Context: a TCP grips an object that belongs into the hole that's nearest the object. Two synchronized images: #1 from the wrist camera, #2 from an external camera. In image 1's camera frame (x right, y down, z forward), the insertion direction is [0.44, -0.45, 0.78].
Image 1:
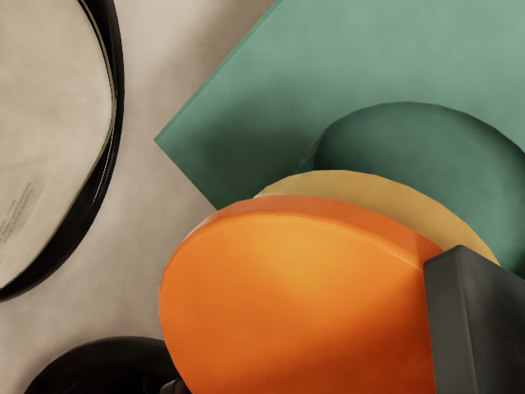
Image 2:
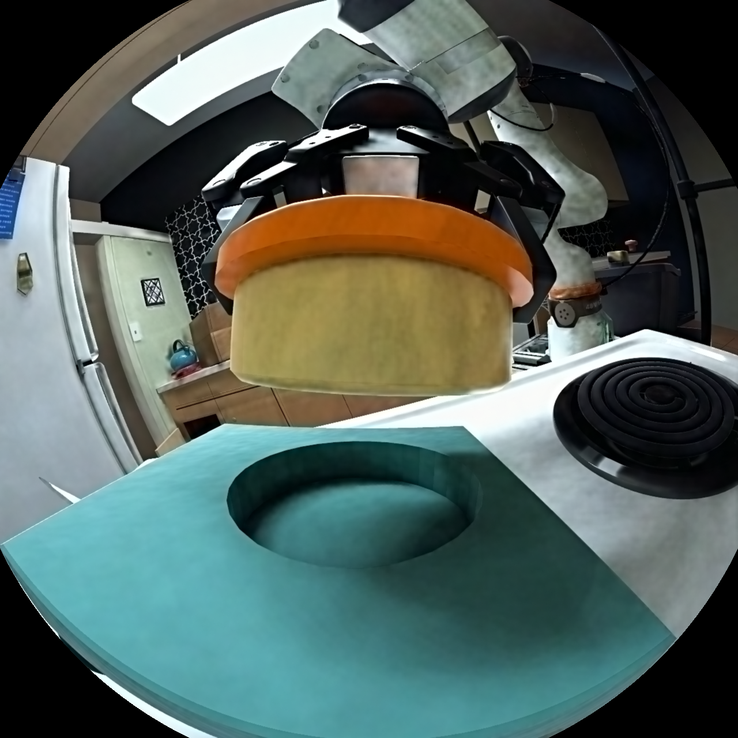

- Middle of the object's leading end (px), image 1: [361, 294]
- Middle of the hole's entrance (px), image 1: [412, 229]
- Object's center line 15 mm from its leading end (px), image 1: [339, 338]
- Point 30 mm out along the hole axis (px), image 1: [379, 293]
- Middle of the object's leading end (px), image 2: [370, 379]
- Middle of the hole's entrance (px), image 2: [354, 480]
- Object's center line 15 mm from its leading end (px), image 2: [372, 321]
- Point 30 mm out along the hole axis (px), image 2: [351, 375]
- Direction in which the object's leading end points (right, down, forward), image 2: [-0.04, 1.00, 0.03]
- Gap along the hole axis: 29 mm
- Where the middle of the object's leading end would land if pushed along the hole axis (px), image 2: [371, 483]
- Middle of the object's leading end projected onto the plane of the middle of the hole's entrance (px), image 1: [395, 233]
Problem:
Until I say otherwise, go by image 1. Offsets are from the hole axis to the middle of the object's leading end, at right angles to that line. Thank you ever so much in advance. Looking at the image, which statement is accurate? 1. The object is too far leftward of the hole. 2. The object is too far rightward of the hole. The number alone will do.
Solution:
1
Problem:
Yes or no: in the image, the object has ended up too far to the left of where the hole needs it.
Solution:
Yes
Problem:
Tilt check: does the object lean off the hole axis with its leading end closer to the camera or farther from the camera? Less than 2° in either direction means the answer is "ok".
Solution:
Closer
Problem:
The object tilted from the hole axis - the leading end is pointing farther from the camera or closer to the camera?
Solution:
Closer
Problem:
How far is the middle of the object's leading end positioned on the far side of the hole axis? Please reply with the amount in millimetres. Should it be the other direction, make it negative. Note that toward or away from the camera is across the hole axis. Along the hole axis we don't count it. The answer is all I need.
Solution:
4
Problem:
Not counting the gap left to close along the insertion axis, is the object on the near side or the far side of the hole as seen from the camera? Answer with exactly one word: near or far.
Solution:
far
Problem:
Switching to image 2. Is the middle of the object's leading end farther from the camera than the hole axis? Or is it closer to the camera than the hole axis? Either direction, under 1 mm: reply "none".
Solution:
Closer
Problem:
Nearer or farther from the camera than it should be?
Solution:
nearer
